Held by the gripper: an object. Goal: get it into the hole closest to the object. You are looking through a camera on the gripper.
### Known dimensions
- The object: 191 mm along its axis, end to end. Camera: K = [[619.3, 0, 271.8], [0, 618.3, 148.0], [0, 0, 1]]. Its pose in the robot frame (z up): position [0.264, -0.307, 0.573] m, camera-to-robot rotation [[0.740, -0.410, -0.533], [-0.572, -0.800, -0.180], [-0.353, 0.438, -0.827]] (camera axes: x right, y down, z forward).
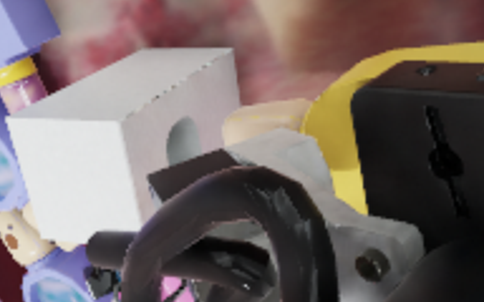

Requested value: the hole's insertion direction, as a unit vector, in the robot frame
[-0.87, 0.50, 0.00]
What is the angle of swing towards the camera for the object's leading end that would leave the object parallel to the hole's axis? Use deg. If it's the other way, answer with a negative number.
12.2
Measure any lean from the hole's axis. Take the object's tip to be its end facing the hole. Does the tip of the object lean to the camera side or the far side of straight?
It leans to the far side, by 12.2°.
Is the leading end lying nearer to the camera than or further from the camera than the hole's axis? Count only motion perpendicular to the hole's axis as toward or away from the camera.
Further
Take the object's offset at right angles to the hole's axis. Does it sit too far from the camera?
Yes.
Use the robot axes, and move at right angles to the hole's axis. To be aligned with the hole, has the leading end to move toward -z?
No
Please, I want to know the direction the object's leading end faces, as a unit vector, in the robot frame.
[-0.89, 0.41, -0.19]
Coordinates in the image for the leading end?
(235, 135)
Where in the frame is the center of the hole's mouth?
(185, 154)
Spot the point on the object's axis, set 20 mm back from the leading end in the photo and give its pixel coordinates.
(279, 137)
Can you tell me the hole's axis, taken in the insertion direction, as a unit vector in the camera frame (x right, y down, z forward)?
[-0.93, -0.05, 0.37]
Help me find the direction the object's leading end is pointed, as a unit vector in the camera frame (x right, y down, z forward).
[-0.83, -0.04, 0.56]
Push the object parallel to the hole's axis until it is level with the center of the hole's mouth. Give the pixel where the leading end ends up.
(194, 134)
